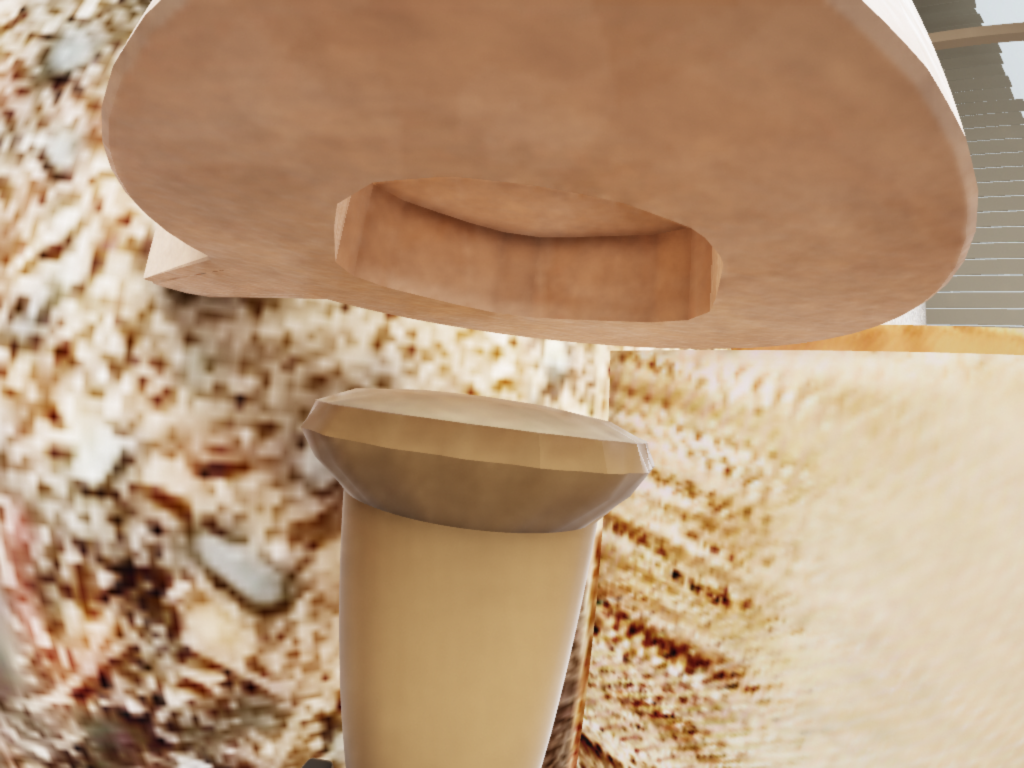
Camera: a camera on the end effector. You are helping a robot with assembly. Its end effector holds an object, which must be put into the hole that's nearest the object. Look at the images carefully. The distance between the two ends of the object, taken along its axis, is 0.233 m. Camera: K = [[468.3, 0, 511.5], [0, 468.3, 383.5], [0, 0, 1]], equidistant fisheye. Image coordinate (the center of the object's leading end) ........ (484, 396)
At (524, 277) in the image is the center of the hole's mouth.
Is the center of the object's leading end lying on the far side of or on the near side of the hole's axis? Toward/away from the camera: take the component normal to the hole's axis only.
Far side
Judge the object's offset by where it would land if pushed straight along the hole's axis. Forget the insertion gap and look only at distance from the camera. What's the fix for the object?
Move it toward the camera.
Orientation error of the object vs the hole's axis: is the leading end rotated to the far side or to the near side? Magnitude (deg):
Far side, 1°
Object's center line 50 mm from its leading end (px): (447, 704)
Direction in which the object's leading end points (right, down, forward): [0.13, -0.99, 0.08]
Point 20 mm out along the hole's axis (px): (505, 423)
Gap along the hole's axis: 16.7 mm
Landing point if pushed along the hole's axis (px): (500, 281)
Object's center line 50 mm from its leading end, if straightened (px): (448, 700)
